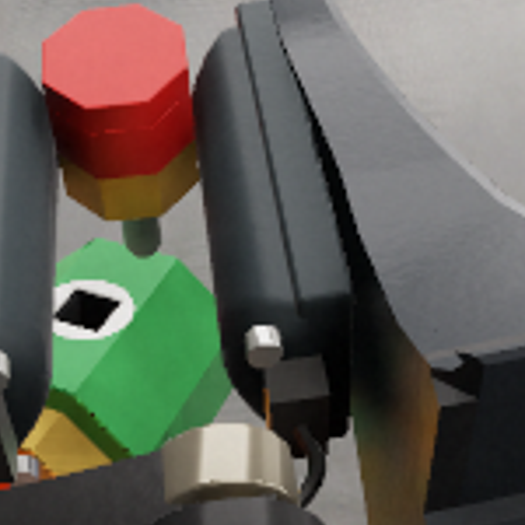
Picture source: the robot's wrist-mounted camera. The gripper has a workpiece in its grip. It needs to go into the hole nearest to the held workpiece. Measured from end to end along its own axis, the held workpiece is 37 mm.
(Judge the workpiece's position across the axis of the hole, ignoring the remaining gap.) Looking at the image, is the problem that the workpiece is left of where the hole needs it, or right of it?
It's right of it.
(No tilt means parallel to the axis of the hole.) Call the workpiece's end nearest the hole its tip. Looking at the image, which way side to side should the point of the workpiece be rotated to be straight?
Left
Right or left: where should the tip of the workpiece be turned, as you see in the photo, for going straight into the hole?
left
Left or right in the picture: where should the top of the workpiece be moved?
Right
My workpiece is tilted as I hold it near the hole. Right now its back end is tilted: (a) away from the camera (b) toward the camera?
b
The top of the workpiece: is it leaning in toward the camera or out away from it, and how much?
In toward the camera, 17 degrees
